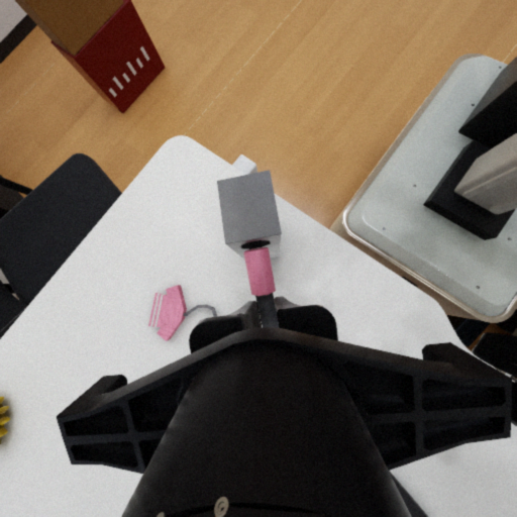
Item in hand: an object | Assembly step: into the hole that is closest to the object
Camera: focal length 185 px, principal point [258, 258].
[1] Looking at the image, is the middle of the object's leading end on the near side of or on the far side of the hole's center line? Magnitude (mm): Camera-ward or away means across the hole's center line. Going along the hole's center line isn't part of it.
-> Unclear from this view: somewhere between 10.0 mm to the near side and 5.0 mm to the far side. A closer look or another angle would help.

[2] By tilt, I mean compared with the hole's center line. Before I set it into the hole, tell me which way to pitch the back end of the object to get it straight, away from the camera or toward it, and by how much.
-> Toward the camera by 16°

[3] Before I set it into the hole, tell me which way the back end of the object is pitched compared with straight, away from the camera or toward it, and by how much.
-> Away from the camera by 16°
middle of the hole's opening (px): [255, 245]
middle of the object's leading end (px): [256, 249]
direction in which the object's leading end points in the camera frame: [-0.18, -0.98, -0.12]
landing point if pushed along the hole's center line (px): [255, 243]
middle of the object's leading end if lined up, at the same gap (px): [256, 250]
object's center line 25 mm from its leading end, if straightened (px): [261, 281]
